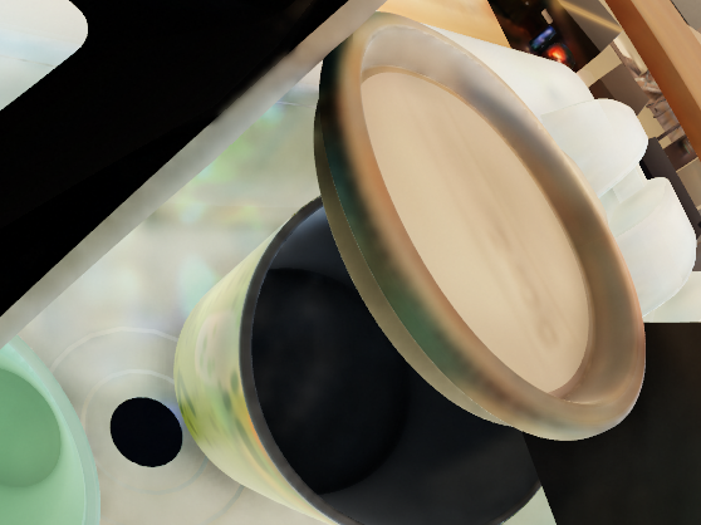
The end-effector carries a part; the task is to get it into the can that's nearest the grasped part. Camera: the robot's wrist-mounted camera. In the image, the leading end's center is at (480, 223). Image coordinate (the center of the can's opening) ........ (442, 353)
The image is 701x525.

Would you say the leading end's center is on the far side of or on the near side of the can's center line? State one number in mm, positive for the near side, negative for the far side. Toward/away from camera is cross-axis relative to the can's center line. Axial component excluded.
-3.7
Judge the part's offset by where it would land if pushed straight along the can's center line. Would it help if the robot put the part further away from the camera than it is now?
No
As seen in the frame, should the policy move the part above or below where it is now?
Below
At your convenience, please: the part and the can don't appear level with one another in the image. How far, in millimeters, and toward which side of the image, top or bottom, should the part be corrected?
Toward the bottom, 16.1 mm
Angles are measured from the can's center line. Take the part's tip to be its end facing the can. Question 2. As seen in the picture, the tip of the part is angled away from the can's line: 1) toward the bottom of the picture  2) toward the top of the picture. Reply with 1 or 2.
1
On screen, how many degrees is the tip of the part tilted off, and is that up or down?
4°, down
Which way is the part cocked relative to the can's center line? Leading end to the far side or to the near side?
near side
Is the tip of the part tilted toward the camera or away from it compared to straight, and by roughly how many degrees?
Toward the camera, 14°
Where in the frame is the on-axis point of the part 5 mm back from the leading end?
(507, 205)
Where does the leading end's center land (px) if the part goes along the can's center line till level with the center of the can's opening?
(419, 256)
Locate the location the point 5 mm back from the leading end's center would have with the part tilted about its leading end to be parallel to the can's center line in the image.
(504, 209)
